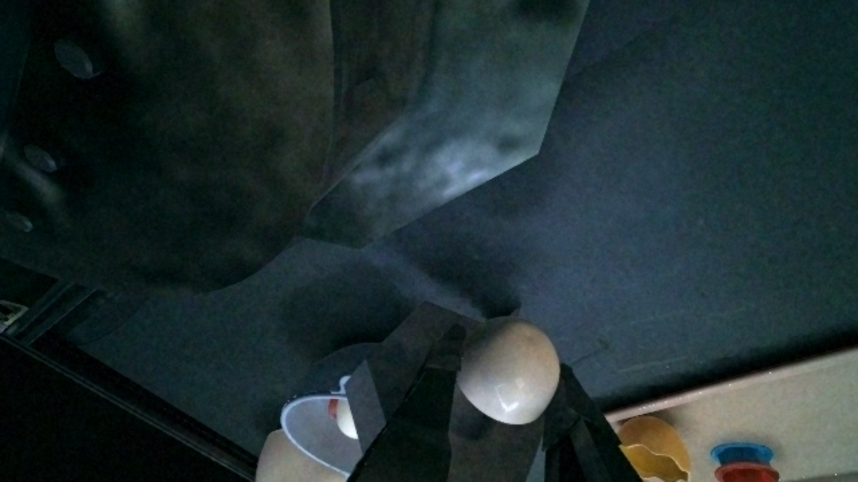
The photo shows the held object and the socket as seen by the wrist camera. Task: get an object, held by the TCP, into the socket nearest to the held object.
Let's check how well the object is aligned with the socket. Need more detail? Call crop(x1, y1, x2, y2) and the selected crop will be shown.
crop(370, 282, 570, 482)
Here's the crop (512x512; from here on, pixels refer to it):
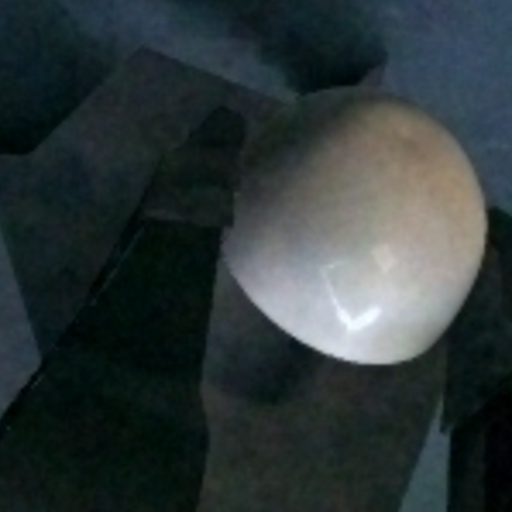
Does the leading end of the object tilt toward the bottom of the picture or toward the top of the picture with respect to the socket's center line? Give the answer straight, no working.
down
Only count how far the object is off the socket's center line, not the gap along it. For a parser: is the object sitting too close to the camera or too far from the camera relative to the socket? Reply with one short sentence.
It is too far from the camera.
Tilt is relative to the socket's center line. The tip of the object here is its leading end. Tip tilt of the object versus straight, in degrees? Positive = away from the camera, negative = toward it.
+4°
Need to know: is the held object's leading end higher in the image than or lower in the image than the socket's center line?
lower
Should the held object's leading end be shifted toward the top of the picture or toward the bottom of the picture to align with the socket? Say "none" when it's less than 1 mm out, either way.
up
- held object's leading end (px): (333, 244)
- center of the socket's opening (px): (242, 277)
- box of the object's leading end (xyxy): [213, 141, 451, 368]
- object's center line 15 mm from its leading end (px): (373, 187)
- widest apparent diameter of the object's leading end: 269 px
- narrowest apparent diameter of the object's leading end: 189 px
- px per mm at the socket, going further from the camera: 4.7
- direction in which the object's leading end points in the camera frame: [-0.28, 0.76, 0.59]
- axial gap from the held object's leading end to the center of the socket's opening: 19.4 mm
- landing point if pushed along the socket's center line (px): (267, 292)
